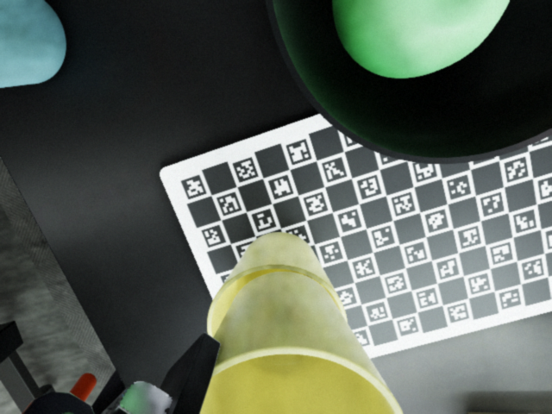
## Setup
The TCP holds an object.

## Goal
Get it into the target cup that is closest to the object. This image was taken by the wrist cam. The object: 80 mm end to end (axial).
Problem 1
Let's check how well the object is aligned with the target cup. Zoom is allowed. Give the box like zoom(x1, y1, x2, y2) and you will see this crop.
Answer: zoom(160, 134, 440, 414)
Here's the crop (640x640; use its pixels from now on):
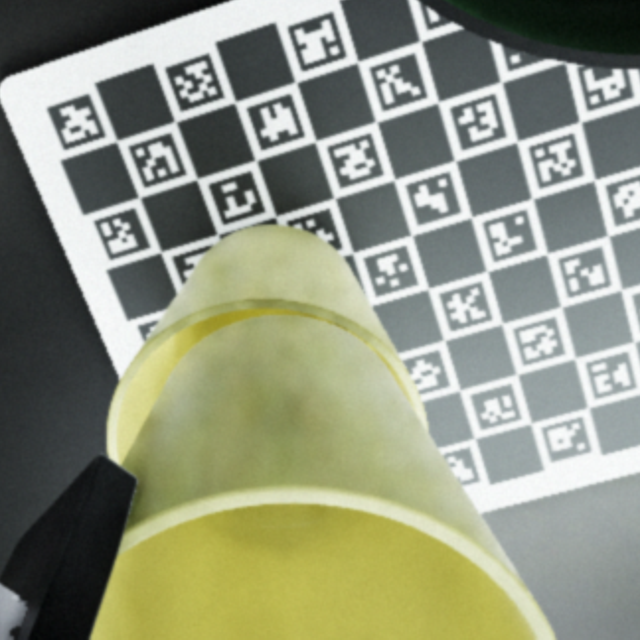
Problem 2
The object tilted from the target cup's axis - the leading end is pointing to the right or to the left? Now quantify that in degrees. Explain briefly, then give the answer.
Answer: Leading end at [280, 427]
50 mm back along its center line: [285, 579]
If it were straight, that would be at [277, 590]
The difference has a component of 7.2 px to the right
At about 5.73 px/mm, that's 7.2 / 5.73 = 1.3 mm
Its rear end leans asin(1.3 / 50) = 1° that way, so its leading end points to the left
Answer: 1 deg left
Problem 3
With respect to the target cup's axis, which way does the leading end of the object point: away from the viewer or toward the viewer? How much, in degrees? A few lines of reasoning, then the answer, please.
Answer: Leading end at [280, 427]
50 mm back along its center line: [285, 579]
If it were straight, that would be at [277, 590]
The difference has a component of 10.8 px toward the viewer
At about 4.71 px/mm, that's 10.8 / 4.71 = 2.3 mm
Its rear end leans asin(2.3 / 50) = 3° that way, so its leading end points away from the viewer
Answer: 3 deg away
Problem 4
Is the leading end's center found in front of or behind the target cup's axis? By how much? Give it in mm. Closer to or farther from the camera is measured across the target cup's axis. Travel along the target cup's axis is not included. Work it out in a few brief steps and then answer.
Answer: Leading end at [280, 427], target cup at [266, 446]
Gap along the axis ≈ 4.8 mm
Pushed straight in, it lands at [280, 415]
Its miss has a component of 31.8 px toward the viewer
Scale that way ≈ 3.63 px/mm
Offset = 31.8 / 3.63 = 8.8 mm
Answer: 8.8 mm in front
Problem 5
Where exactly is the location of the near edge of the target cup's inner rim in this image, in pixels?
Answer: [270, 308]
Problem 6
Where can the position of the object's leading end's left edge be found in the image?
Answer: [157, 424]
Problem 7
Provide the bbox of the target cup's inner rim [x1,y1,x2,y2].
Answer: [117, 309, 417, 570]
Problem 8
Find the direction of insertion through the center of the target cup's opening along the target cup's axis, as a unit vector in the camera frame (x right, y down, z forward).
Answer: [0.03, -0.27, 0.96]
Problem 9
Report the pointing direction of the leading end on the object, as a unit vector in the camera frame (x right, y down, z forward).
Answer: [0.00, -0.23, 0.97]
